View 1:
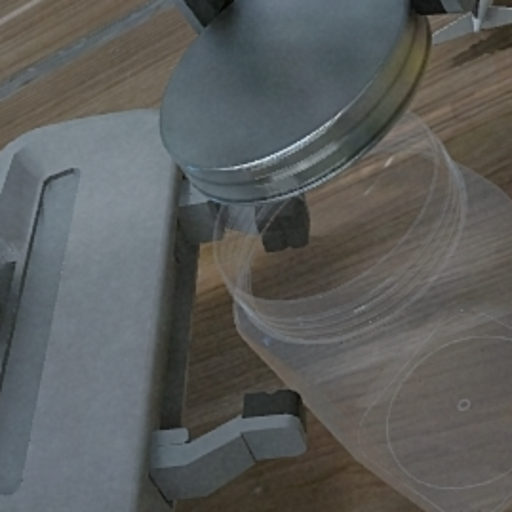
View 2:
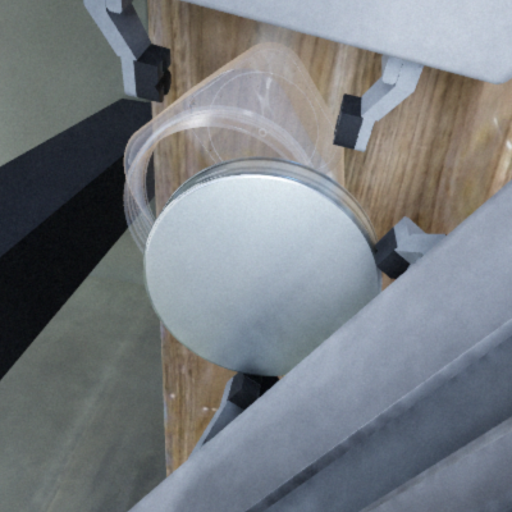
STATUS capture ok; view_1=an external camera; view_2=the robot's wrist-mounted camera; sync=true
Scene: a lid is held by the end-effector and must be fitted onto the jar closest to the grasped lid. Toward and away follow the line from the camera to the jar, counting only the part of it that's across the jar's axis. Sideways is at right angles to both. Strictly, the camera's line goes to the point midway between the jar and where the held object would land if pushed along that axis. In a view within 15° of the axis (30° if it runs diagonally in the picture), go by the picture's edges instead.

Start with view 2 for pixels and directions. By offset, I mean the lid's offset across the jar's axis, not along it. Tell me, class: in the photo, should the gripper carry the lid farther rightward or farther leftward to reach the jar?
It should carry it farther leftward.
